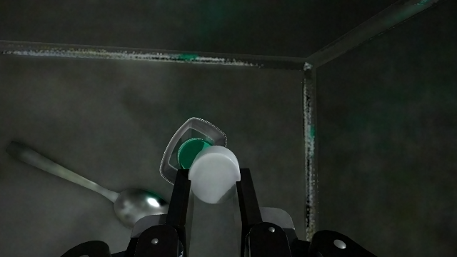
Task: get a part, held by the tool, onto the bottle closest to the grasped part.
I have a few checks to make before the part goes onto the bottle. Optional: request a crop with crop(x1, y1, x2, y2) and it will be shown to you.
crop(150, 90, 290, 230)
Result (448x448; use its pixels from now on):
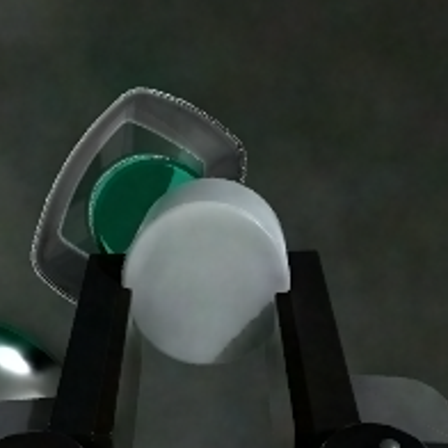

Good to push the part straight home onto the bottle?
Not yet. Swing the part's rear end 11° to the right and 8° toward the top of the picture, pivoting on its leading end. Move the part 8.1 mm to the left and 4.5 mm toward the top of the picture. Then push it straight on.
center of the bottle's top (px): [156, 220]
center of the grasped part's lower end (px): [211, 250]
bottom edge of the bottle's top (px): [156, 283]
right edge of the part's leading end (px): [285, 252]

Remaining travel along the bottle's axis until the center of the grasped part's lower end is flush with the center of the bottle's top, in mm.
Can't tell exactly from nearly end-on: probably 0 to 8 mm. A look from the side would settle it.
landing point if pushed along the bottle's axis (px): [206, 246]
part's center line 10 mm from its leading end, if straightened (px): [222, 259]
